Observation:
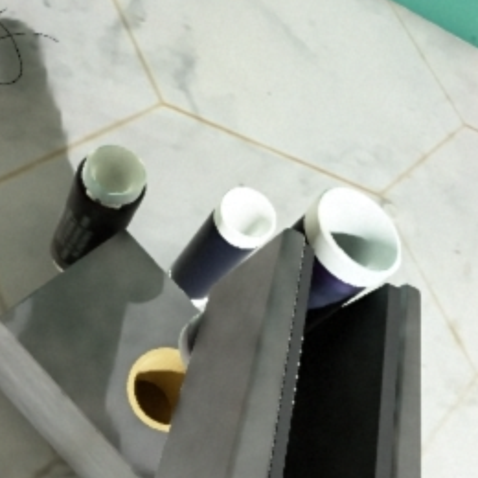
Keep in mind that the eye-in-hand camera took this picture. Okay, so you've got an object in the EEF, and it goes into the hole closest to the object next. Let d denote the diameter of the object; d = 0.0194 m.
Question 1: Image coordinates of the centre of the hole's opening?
[169, 388]
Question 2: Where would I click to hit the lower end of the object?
[214, 353]
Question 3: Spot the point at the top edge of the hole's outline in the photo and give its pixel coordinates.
[171, 354]
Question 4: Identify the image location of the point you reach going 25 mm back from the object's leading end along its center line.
[268, 307]
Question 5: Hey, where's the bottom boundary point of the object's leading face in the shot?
[215, 391]
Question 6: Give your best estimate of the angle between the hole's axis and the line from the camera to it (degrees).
24
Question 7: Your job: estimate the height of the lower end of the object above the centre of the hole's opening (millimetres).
30
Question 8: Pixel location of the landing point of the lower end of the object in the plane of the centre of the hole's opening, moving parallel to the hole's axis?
[173, 385]
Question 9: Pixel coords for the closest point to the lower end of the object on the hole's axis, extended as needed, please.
[208, 356]
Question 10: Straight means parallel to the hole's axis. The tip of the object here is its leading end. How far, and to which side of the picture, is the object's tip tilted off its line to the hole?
5° to the left
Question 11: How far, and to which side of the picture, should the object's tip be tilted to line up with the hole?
5° to the right
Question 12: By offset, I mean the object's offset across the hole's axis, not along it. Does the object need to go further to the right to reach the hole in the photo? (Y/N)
N
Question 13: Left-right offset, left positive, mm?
-1 mm
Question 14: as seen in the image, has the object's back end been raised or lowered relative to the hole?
it's been raised.
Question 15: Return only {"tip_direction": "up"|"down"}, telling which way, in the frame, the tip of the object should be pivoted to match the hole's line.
{"tip_direction": "up"}
